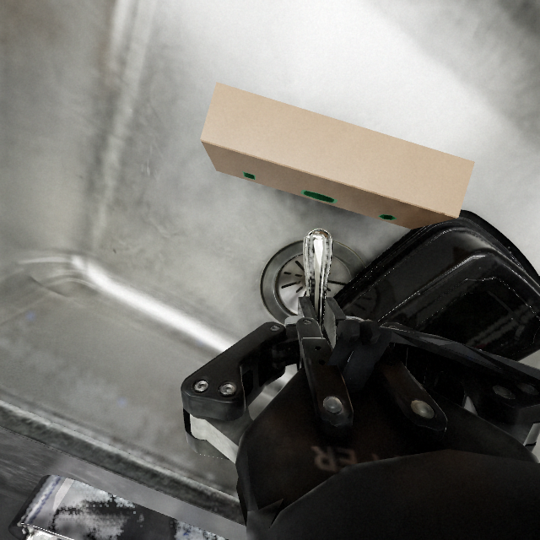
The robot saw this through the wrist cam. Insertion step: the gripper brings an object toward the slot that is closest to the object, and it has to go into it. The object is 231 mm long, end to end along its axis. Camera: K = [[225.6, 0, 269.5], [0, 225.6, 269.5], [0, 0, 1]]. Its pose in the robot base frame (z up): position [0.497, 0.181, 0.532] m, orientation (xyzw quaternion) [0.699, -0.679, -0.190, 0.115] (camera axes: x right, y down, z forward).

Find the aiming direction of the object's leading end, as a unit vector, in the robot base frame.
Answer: [0.95, 0.03, -0.31]

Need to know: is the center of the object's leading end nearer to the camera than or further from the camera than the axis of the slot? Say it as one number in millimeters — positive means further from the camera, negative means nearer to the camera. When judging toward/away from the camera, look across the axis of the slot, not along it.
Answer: 4.1

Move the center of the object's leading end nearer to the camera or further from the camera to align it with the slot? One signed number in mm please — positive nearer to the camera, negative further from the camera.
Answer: 4.1
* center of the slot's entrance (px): (318, 196)

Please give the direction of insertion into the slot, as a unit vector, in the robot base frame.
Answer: [0.88, -0.23, -0.42]
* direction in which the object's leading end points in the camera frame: [0.01, -0.99, -0.11]
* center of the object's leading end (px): (318, 227)

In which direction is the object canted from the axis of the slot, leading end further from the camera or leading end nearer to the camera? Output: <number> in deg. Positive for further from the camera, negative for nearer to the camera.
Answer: -8

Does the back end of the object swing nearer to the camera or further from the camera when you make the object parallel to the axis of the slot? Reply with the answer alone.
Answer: nearer

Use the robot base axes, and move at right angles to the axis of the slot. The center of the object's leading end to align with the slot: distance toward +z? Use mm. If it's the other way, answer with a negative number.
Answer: 2.9

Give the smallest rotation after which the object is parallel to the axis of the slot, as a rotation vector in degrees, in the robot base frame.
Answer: [-5, 7, -14]
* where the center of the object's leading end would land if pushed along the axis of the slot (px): (326, 200)
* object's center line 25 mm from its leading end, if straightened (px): (308, 261)
